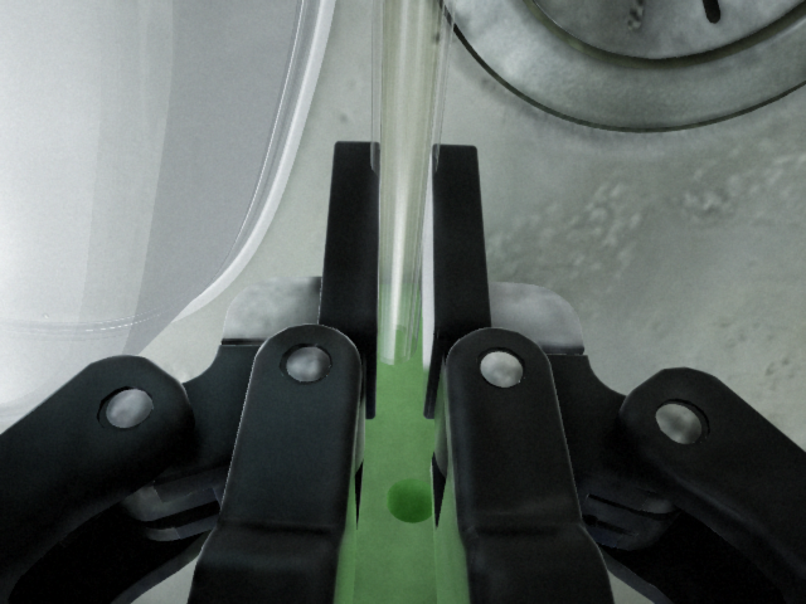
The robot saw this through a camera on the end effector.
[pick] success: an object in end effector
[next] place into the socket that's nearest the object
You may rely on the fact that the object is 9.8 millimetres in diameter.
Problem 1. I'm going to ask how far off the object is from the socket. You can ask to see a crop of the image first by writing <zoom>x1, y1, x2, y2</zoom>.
<zoom>180, 110, 670, 600</zoom>
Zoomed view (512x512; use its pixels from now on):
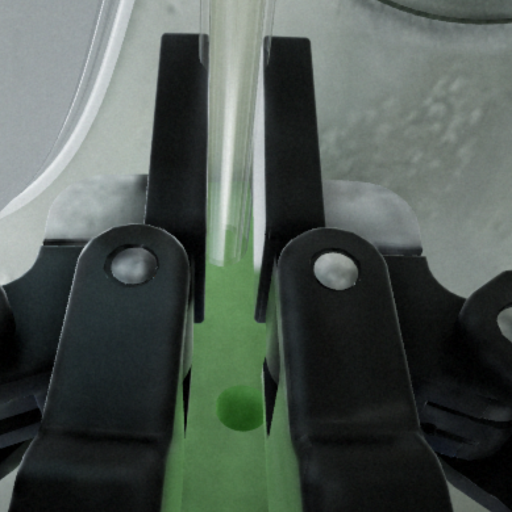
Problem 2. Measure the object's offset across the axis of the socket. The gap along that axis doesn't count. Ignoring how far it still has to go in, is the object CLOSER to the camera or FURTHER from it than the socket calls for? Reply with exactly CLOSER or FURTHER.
FURTHER
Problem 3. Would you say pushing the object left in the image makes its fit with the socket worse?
Yes
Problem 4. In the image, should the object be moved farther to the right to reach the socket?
Yes
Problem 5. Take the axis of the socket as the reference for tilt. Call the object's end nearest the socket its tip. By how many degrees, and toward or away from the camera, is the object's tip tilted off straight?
15 degrees, away from the camera.
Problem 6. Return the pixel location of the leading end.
[222, 245]
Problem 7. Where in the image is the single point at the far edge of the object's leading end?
[224, 224]
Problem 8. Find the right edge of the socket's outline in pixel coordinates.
[269, 409]
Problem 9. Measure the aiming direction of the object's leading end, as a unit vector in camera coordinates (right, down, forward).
[-0.04, 0.56, 0.83]
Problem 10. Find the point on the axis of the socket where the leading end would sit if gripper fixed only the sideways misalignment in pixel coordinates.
[247, 333]
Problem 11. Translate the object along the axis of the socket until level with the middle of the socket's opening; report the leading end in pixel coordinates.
[219, 319]
